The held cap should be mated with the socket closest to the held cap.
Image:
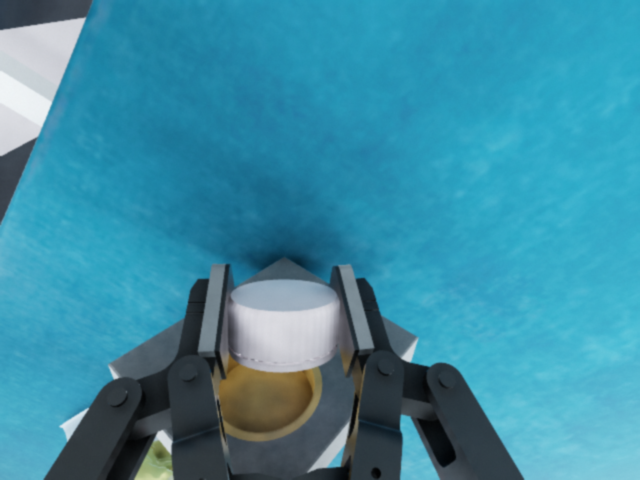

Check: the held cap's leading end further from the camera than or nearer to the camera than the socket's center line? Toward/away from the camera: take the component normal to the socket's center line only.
Nearer

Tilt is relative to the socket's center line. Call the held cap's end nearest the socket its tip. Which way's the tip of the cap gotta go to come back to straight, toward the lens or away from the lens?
Away

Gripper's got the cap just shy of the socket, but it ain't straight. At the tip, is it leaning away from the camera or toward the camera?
Toward
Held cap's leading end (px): (283, 346)
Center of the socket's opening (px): (263, 382)
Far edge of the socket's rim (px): (264, 341)
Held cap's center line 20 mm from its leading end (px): (284, 295)
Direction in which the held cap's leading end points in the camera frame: [-0.03, 0.99, 0.16]
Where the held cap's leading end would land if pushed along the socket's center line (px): (282, 404)
